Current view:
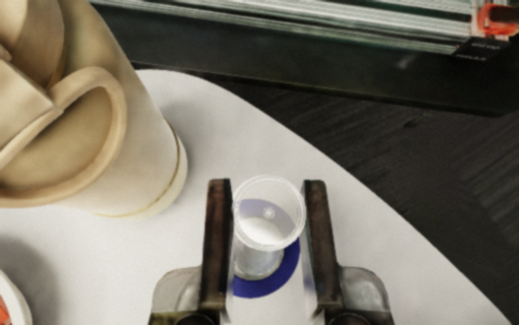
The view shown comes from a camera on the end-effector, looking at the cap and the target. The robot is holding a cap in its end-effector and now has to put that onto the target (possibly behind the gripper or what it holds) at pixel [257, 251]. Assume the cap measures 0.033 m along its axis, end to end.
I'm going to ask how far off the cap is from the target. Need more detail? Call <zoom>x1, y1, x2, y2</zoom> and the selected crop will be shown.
<zoom>140, 125, 340, 325</zoom>
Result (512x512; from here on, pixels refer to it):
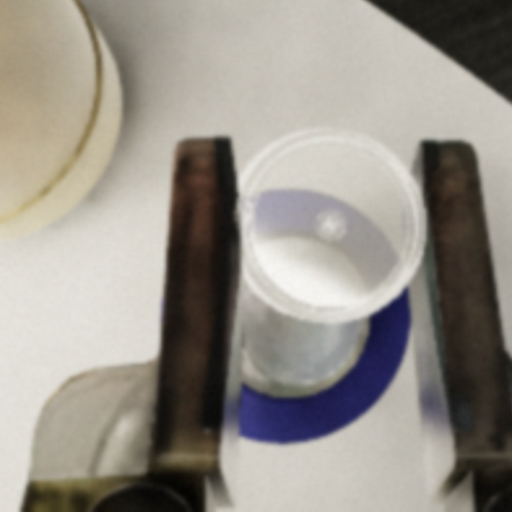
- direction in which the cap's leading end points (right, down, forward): [-0.01, 0.14, 0.99]
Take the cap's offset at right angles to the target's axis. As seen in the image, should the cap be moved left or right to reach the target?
Left
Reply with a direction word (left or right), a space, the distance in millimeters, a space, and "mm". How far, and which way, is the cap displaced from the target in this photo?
right 2.9 mm
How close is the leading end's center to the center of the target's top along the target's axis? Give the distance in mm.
Hard to tell when looking along the axis: roughly 0 to 12 mm. A look from the side would settle it.
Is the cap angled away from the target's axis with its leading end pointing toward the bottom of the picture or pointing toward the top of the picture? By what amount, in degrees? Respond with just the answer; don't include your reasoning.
4.2 degrees up
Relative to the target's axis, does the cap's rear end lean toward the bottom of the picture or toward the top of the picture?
down
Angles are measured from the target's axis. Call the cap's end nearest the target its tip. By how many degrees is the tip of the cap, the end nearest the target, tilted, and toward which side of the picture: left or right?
3.0° to the right
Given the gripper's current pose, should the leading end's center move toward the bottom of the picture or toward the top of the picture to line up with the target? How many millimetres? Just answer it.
14.2 mm down
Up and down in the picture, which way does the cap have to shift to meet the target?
Down
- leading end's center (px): (322, 223)
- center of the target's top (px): (300, 323)
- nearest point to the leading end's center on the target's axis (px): (302, 324)
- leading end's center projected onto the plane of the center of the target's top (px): (320, 224)
